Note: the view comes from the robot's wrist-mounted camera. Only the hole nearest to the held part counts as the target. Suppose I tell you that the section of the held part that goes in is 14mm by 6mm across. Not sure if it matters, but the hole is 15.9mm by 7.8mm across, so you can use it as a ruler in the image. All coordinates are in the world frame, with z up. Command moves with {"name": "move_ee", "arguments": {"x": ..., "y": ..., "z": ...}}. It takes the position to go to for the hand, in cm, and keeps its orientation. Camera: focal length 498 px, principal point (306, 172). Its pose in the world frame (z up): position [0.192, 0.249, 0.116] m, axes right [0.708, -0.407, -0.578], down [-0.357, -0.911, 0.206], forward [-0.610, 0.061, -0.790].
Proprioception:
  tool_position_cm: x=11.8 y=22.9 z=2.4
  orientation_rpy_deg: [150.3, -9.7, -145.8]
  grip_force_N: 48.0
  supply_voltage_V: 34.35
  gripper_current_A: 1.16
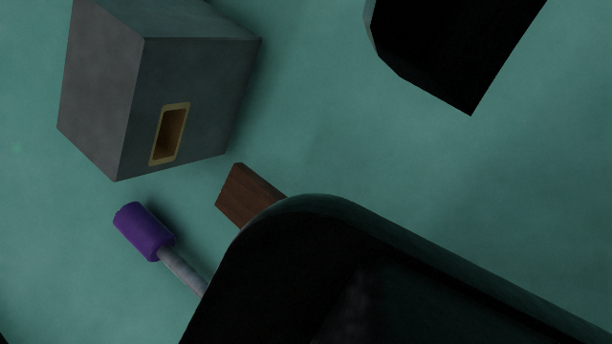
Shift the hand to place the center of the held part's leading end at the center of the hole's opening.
{"name": "move_ee", "arguments": {"x": 10.7, "y": 24.8, "z": 2.7}}

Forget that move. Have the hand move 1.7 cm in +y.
{"name": "move_ee", "arguments": {"x": 11.8, "y": 24.6, "z": 2.4}}
